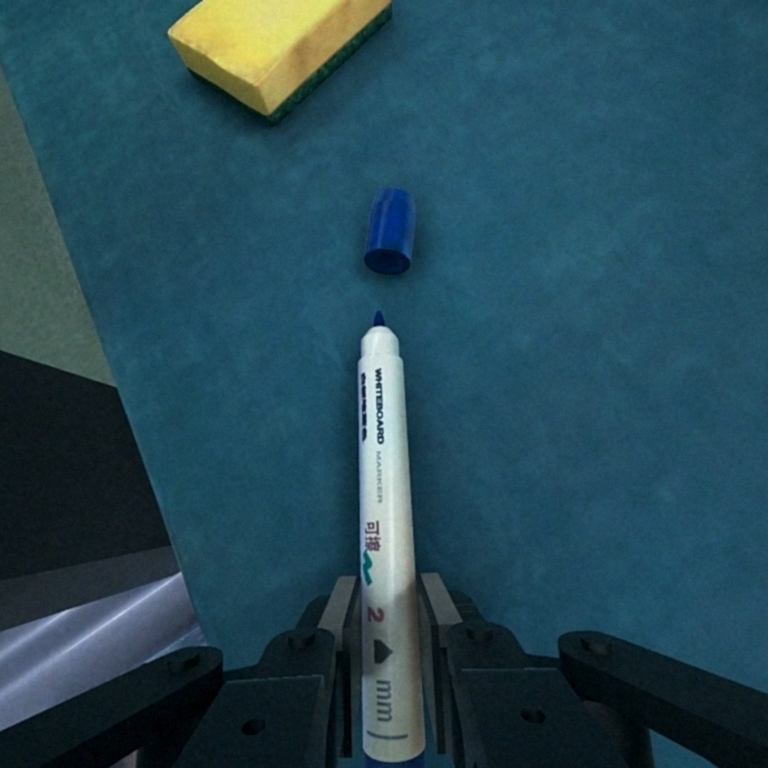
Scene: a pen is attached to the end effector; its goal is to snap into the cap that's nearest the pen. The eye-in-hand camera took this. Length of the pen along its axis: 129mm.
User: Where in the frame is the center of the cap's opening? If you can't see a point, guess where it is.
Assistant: [387, 263]
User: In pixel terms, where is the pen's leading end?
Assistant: [378, 312]
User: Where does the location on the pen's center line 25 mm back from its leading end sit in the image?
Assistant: [380, 375]
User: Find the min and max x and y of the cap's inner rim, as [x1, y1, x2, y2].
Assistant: [370, 253, 403, 272]
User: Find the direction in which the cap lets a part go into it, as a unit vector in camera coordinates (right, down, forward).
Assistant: [0.11, -0.96, 0.24]
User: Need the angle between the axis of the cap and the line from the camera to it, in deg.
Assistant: 58
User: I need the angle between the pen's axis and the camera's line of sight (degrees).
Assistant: 58
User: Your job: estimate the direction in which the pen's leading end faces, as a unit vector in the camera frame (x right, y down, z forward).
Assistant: [-0.04, -0.93, 0.36]
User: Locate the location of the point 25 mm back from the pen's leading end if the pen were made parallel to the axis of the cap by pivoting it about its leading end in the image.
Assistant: [370, 378]
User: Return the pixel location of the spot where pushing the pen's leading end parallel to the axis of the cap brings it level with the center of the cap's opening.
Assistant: [386, 251]
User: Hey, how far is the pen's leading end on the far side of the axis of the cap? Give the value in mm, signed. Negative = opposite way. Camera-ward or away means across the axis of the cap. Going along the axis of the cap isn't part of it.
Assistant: -8.2
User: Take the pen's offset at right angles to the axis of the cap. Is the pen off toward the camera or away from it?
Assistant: toward
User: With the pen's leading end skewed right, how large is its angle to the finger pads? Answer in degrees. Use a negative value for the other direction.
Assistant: 0
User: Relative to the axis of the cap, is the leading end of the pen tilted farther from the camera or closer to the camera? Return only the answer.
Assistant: Farther
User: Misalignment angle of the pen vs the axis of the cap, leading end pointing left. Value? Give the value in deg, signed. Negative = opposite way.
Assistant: 8
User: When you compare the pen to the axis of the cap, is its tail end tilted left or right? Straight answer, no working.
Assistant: Right
